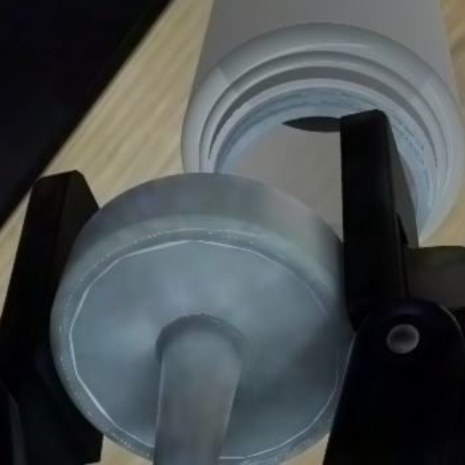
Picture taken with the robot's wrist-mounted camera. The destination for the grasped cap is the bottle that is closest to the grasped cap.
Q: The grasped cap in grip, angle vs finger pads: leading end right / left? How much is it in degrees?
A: 0 deg

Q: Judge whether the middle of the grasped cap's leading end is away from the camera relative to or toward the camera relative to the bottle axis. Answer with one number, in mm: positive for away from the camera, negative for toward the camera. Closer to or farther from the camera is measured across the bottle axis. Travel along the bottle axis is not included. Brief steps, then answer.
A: Leading end at (212, 301), bottle at (321, 200)
Gap along the axis ≈ 34.4 mm
Pushed straight on, it lands at (233, 167)
Its miss has a component of 24.0 px toward the camera
Scale that way ≈ 5.44 px/mm
Offset = 24.0 / 5.44 = 4.4 mm
Answer: -4.4

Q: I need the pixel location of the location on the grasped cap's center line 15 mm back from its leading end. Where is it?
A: (199, 378)

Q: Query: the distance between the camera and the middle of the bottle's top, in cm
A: 20.0 cm

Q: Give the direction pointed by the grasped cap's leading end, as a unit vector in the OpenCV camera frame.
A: [0.11, -0.36, 0.93]
